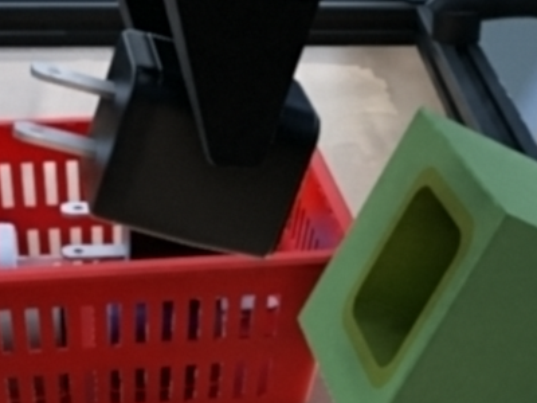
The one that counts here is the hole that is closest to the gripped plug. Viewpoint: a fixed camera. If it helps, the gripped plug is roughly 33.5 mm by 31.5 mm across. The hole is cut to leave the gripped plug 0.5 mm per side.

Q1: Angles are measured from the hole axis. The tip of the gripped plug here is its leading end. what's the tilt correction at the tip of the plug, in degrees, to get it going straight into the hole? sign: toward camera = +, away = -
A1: -2°
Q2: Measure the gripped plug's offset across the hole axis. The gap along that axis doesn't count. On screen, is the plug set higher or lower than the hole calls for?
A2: higher
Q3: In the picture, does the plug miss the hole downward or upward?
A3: It misses upward in the picture.
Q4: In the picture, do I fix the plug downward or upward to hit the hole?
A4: Fix it downward in the picture.
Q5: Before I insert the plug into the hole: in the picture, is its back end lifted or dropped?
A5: Dropped
